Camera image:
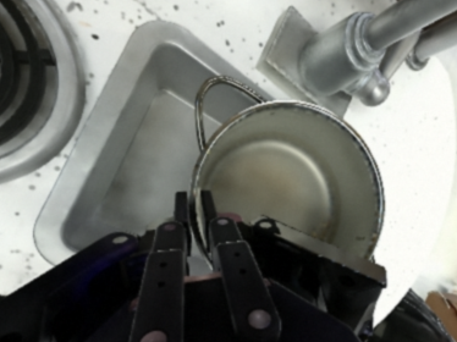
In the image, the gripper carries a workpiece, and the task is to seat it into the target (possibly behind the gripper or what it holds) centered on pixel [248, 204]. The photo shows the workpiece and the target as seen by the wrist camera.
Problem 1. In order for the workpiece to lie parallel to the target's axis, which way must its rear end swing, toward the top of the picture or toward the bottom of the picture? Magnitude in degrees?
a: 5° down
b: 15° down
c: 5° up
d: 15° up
a
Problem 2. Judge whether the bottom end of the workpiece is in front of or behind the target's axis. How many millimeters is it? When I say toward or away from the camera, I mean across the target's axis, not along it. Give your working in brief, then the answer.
Leading end at [269, 206], target at [248, 204]
Gap along the axis ≈ 13.4 mm
Pushed straight in, it lands at [262, 204]
Its miss has a component of 13.9 px away from the viewer
Scale that way ≈ 1.01 px/mm
Offset = 13.9 / 1.01 = 13.8 mm
So: behind, 13.8 mm
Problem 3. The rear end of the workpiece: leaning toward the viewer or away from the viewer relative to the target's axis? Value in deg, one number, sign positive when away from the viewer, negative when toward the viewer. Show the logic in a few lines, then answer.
If it were straight, the workpiece would be seen about 29° from end-on
It's seen about 16° from end-on
Its rear end leans 29 - 16 = 13° toward the viewer, so its leading end points away from the viewer
So: -13
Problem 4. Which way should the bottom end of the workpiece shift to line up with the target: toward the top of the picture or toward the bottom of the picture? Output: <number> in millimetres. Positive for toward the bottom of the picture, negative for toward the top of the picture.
+3.4
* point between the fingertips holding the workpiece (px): [194, 206]
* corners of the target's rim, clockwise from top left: [160, 34], [361, 180], [304, 314], [55, 244]
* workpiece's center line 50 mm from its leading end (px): [290, 204]
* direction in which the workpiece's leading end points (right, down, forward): [-0.26, 0.00, 0.96]
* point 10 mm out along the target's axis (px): [253, 205]
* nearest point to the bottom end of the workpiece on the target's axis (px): [254, 206]
